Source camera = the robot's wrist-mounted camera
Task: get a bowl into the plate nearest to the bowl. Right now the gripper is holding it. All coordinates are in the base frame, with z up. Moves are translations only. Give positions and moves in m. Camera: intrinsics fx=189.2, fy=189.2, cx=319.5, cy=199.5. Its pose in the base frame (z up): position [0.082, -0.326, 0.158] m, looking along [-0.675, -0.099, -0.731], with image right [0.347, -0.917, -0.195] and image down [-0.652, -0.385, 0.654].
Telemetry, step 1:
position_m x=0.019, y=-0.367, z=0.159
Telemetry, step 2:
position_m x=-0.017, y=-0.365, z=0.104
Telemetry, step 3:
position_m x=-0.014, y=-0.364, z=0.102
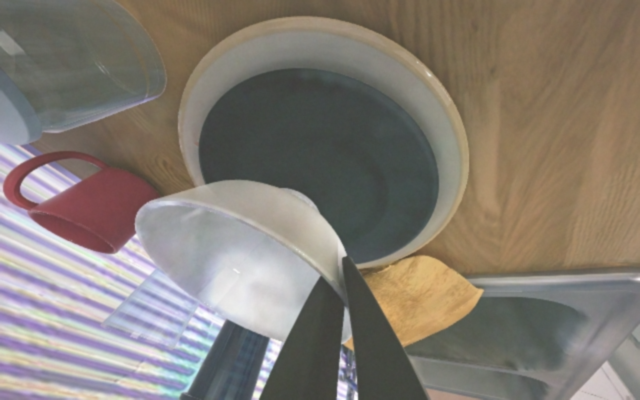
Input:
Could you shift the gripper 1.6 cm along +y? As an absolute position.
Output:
x=-0.014, y=-0.348, z=0.102

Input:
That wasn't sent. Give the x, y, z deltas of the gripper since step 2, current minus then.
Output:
x=0.003, y=0.001, z=-0.002
